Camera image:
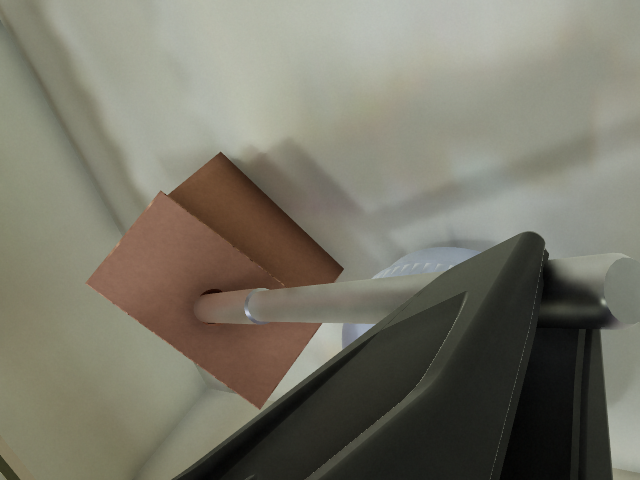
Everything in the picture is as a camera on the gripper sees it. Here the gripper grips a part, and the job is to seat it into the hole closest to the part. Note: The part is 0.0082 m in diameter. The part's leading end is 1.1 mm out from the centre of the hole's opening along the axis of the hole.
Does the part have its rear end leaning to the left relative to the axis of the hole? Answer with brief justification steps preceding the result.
Leading end at (207, 308)
50 mm back along its center line: (262, 306)
If it were straight, that would be at (220, 318)
The difference has a component of 42.5 px to the right
At about 4.52 px/mm, that's 42.5 / 4.52 = 9.4 mm
Its rear end leans asin(9.4 / 50) = 11° that way, so its leading end points to the left
Final answer: No
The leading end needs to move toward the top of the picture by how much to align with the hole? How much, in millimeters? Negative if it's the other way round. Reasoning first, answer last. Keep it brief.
Leading end at (207, 308), hole at (214, 307)
Gap along the axis ≈ 1.1 mm
Pushed straight in, it lands at (207, 308)
Its miss has a component of 0.5 px toward the bottom of the picture
Scale that way ≈ 3.4 px/mm
Offset = 0.5 / 3.4 = 0.1 mm
Final answer: 0.1
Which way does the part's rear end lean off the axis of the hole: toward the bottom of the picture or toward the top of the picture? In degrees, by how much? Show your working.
Leading end at (207, 308)
50 mm back along its center line: (262, 306)
If it were straight, that would be at (220, 318)
The difference has a component of 12.1 px toward the top of the picture
At about 4.53 px/mm, that's 12.1 / 4.53 = 2.7 mm
Its rear end leans asin(2.7 / 50) = 3° that way, so its leading end points toward the bottom of the picture
Final answer: Up, 3 degrees
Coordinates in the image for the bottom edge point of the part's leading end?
(207, 322)
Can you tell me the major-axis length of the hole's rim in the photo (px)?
38 px
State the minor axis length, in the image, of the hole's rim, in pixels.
37 px
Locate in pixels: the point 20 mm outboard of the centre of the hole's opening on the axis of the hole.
(219, 311)
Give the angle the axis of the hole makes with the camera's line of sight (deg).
5 degrees
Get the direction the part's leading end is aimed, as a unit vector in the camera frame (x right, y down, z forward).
[-0.40, 0.10, 0.91]
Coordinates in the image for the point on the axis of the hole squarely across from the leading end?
(214, 307)
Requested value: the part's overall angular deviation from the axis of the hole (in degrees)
11 degrees
